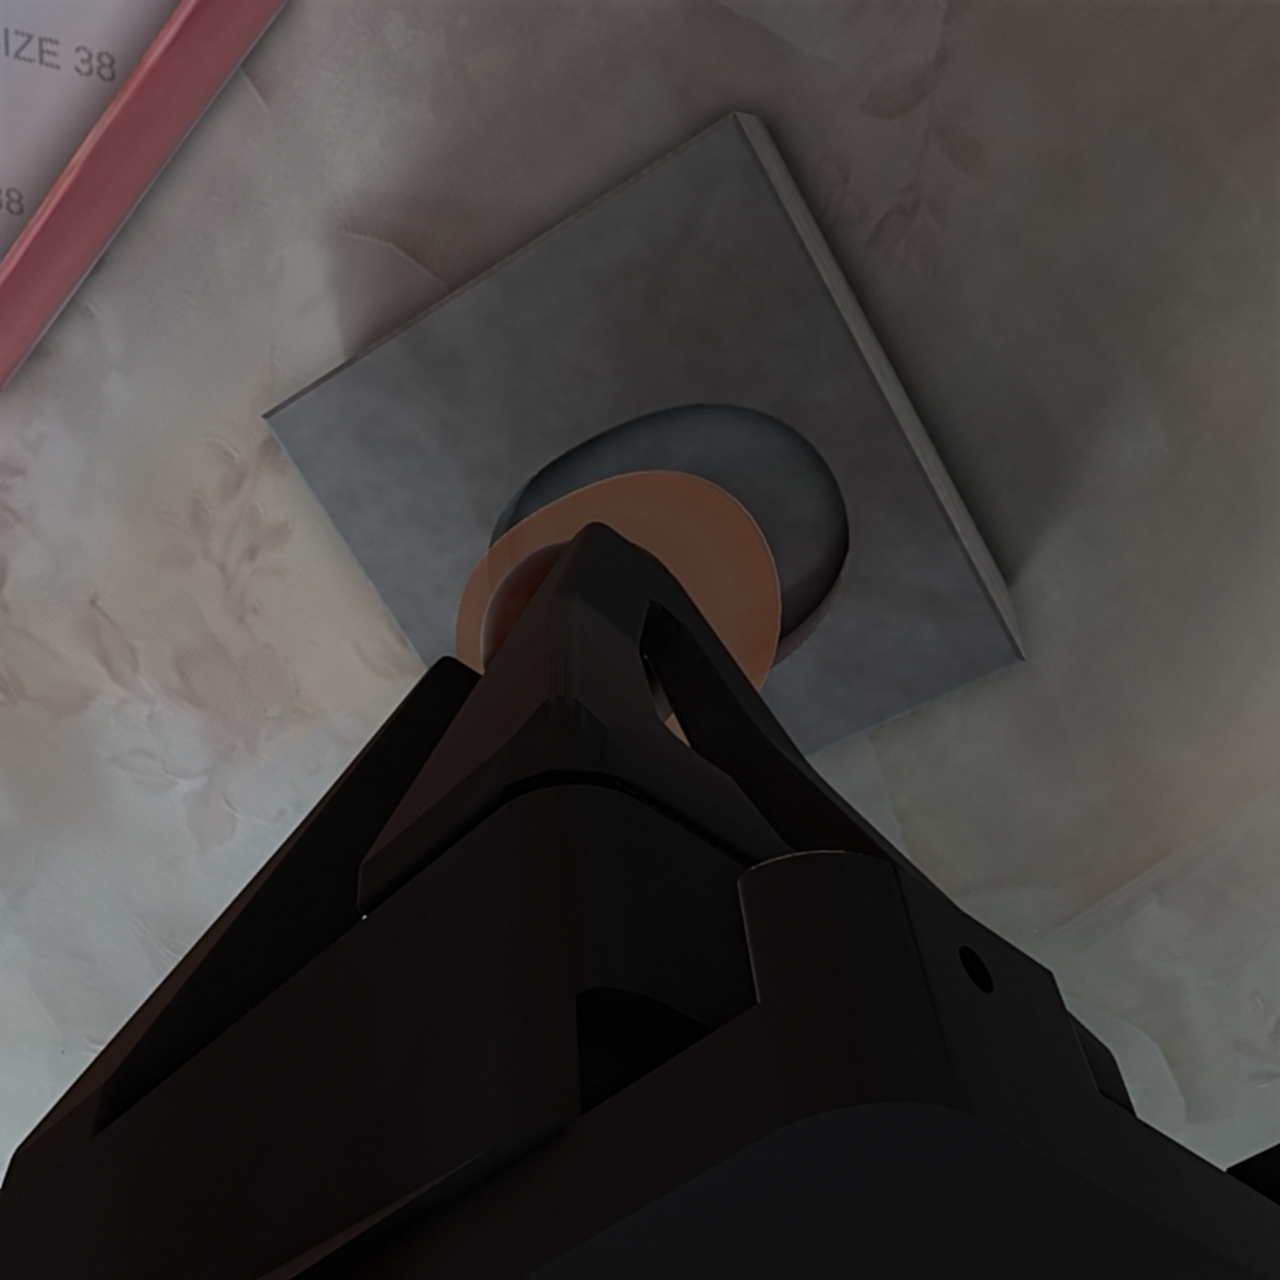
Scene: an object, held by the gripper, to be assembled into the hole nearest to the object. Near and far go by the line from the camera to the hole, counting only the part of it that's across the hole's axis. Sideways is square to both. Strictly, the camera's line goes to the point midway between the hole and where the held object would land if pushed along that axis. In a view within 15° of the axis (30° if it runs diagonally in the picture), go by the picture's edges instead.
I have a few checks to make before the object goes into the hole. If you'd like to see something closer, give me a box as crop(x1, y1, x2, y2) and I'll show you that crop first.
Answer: crop(330, 200, 1020, 890)
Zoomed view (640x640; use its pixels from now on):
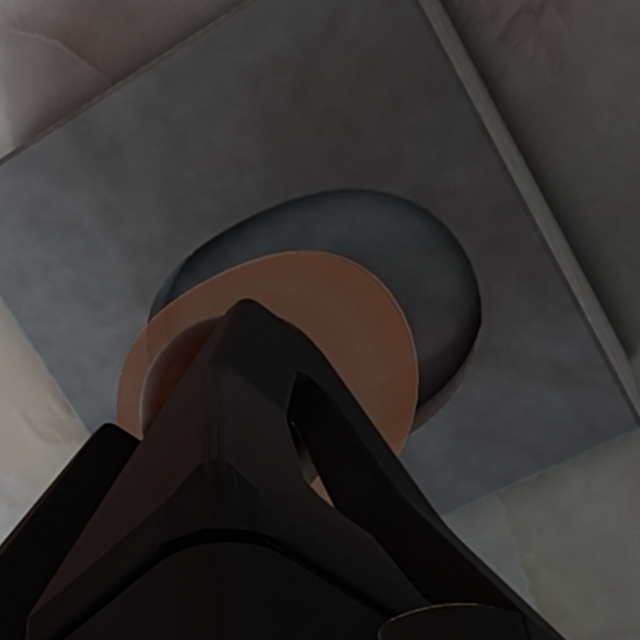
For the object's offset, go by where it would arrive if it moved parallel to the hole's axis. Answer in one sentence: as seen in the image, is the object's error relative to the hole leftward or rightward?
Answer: Its error is leftward.
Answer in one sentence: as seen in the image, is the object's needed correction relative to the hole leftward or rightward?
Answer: Its needed correction is rightward.
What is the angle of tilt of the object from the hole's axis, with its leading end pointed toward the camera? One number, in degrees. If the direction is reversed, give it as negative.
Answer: -5
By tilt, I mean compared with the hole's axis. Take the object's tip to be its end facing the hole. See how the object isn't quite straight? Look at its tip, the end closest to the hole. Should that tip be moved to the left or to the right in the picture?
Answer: Left
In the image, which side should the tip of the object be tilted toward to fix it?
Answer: Left
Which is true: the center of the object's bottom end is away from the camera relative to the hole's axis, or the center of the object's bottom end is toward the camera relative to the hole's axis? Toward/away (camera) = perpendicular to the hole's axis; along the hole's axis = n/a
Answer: away
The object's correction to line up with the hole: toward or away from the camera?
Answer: Toward
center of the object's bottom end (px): [259, 395]
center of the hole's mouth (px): [308, 332]
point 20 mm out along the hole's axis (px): [282, 376]
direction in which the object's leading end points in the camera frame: [0.49, -0.03, 0.87]
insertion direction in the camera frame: [0.19, -0.34, 0.92]
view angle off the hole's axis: 19°
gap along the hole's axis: 9.8 mm
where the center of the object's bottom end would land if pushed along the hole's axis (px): [273, 373]
